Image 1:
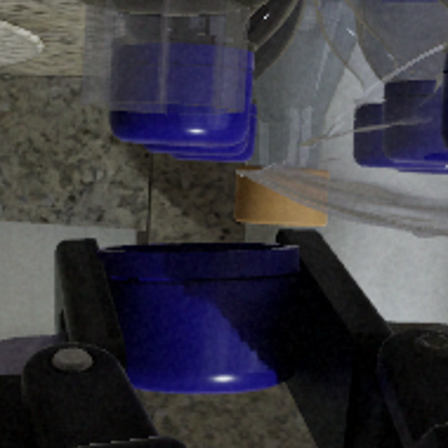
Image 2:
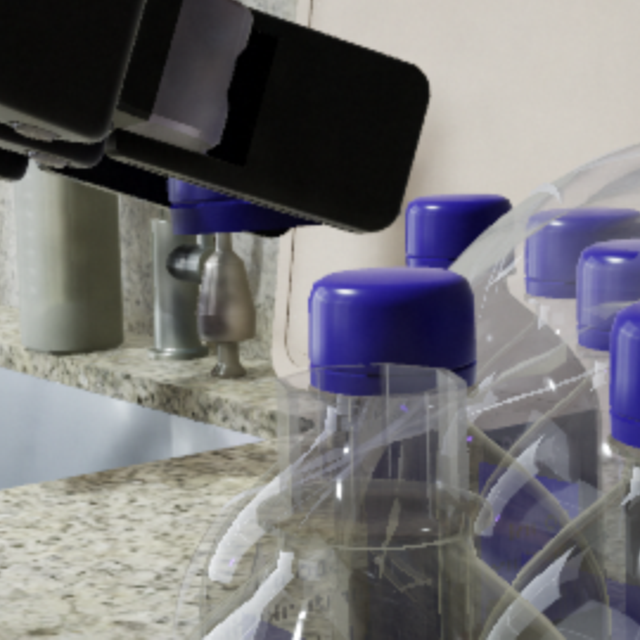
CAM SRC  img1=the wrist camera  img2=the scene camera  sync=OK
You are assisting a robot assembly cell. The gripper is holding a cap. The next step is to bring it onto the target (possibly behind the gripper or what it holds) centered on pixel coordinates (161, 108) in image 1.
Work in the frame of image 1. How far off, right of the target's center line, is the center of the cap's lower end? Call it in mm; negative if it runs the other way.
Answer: 6.1
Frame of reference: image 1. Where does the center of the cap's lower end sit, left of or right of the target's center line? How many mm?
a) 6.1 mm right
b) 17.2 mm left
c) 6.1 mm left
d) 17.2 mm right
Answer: a
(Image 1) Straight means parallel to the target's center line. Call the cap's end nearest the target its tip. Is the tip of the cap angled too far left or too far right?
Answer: Too far left
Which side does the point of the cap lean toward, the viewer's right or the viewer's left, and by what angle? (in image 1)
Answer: The viewer's left, 4°
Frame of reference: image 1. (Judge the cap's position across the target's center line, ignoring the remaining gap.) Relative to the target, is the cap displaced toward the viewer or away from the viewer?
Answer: Toward the viewer
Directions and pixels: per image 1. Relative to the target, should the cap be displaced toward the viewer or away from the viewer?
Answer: Away from the viewer
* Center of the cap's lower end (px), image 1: (194, 247)
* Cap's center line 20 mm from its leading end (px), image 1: (197, 379)
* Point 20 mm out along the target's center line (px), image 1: (154, 233)
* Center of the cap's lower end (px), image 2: (286, 223)
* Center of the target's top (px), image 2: (369, 380)
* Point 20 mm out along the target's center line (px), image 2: (364, 231)
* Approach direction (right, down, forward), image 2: [0.04, 0.99, 0.11]
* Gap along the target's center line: 21.4 mm
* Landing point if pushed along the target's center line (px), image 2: (292, 381)
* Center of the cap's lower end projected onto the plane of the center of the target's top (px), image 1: (201, 106)
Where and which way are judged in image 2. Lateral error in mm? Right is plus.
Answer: -10.4 mm
